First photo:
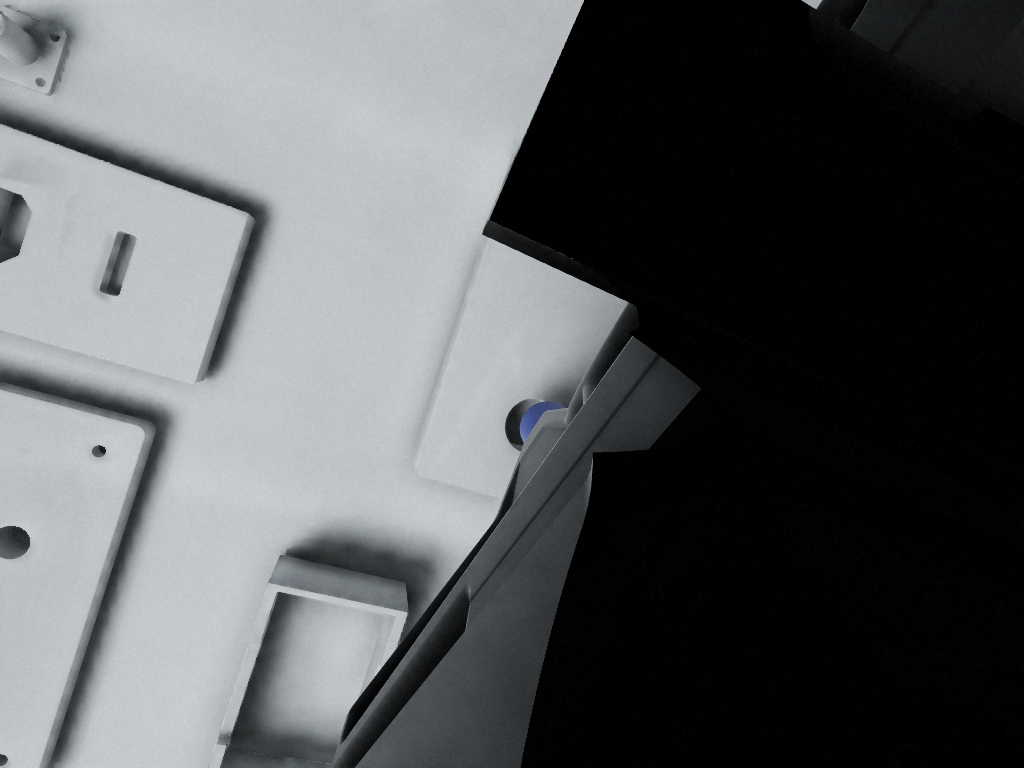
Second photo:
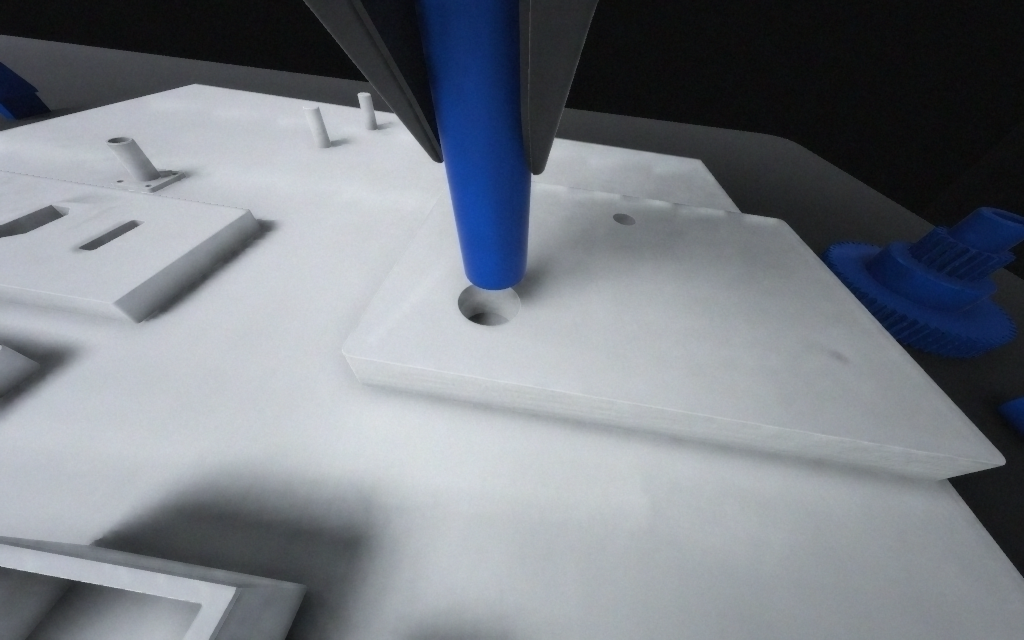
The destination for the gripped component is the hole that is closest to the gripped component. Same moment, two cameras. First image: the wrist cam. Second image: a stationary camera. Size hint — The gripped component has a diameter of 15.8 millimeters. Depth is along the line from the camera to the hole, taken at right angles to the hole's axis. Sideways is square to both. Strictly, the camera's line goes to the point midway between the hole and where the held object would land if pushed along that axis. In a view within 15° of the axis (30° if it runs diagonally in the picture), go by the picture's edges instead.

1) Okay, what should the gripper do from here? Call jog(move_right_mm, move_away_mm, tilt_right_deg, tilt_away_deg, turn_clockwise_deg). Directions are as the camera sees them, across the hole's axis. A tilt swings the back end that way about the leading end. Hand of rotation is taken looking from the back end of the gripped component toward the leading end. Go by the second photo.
jog(-1.1, -1.6, 6, 6, 0)
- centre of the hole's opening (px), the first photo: [532, 426]
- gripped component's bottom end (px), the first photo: [546, 427]
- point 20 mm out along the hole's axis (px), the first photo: [551, 437]
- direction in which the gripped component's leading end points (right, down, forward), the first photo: [-0.11, -0.18, 0.98]
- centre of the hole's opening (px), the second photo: [489, 301]
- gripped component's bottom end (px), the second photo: [495, 268]
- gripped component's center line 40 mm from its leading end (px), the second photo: [482, 70]
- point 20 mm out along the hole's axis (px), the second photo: [492, 239]
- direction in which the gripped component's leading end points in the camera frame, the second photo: [0.00, 0.58, 0.81]
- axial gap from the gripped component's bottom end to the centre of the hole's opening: 11 mm
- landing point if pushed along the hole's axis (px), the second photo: [493, 298]
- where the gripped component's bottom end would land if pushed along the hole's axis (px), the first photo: [536, 421]
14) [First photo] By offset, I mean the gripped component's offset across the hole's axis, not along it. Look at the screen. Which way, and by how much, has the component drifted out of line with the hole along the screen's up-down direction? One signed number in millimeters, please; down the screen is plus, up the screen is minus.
-2 mm
